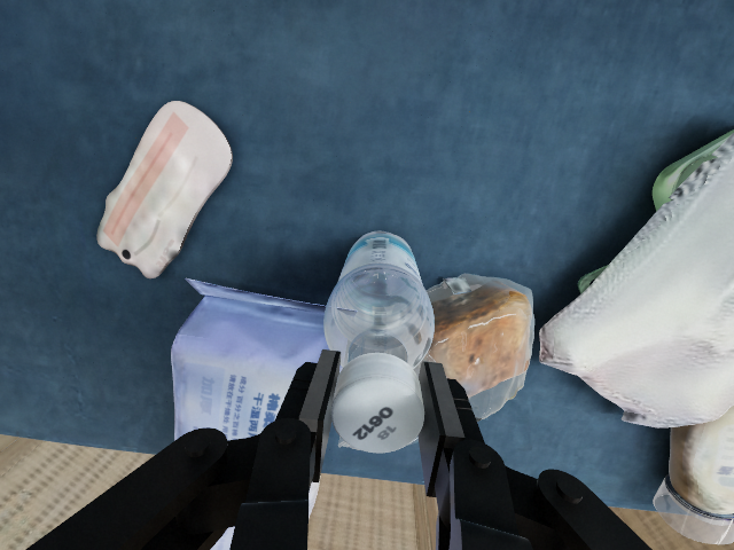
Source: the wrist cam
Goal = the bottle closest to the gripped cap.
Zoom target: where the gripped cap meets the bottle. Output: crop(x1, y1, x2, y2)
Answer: crop(290, 310, 430, 450)
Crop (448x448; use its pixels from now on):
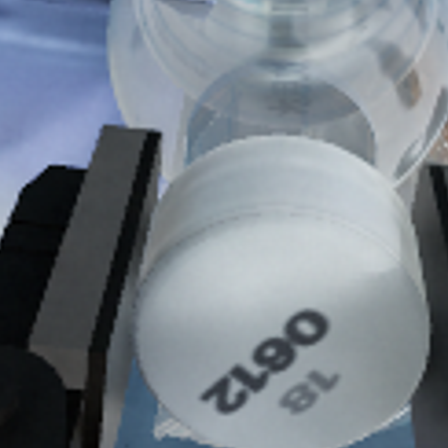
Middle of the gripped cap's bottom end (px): [280, 245]
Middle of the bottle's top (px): [278, 214]
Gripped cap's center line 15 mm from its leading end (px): [279, 340]
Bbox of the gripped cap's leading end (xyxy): [149, 129, 414, 353]
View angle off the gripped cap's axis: 37°
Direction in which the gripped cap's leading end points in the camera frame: [0.04, -0.32, 0.95]
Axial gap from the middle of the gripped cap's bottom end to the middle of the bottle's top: 9.1 mm
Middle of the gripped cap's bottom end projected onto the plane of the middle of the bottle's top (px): [282, 198]
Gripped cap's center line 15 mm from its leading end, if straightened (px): [278, 341]
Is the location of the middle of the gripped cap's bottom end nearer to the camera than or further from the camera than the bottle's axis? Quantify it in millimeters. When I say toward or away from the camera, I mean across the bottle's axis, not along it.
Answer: Nearer, 2.3 mm
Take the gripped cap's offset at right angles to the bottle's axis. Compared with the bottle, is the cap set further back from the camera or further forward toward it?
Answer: Further forward
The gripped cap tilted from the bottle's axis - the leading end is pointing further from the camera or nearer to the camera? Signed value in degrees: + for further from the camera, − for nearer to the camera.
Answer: 0
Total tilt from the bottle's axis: 1°
